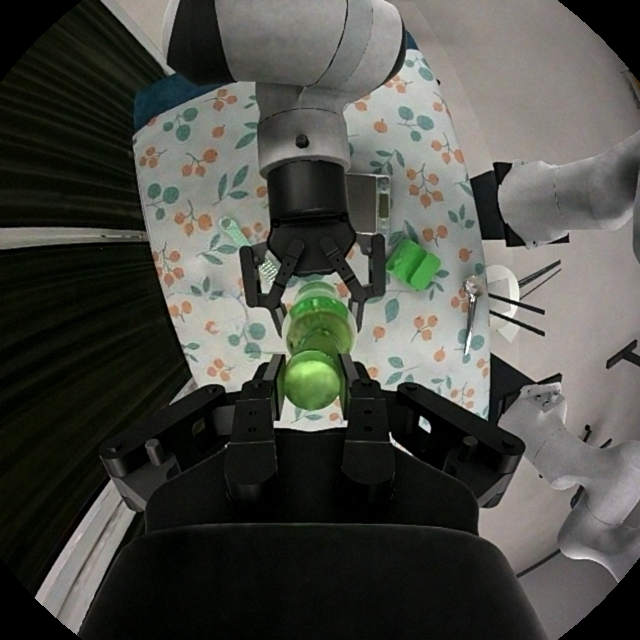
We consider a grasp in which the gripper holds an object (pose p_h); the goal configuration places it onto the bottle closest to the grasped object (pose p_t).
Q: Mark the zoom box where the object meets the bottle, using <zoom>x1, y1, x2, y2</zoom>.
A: <zoom>250, 310, 360, 420</zoom>
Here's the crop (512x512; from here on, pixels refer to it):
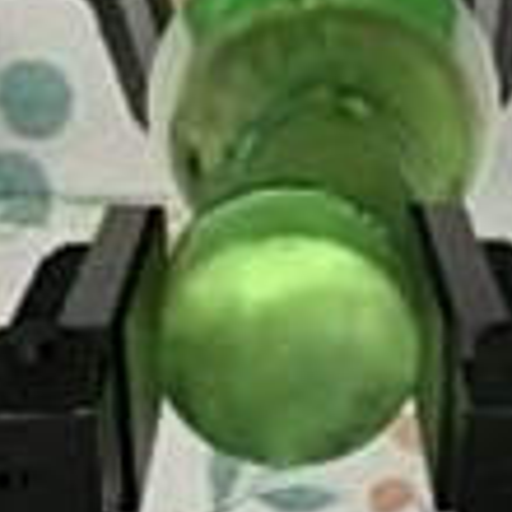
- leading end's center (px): (287, 295)
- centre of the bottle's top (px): (332, 234)
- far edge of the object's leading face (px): (289, 403)
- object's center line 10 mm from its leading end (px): (287, 332)
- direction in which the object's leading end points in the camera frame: [-0.03, -0.24, 0.97]
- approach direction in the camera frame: [-0.01, -0.24, 0.97]
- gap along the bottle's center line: 19.6 mm
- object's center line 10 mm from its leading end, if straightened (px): (286, 332)
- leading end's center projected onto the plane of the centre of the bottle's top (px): (289, 234)
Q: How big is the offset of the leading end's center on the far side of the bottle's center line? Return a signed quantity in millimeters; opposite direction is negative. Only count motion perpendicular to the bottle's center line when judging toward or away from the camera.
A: 0.1
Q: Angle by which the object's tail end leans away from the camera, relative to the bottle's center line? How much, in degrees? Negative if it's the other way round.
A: 0
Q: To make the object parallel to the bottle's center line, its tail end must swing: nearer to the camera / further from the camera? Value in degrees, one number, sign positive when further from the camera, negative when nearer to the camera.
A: 0
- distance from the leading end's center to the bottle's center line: 5.8 mm
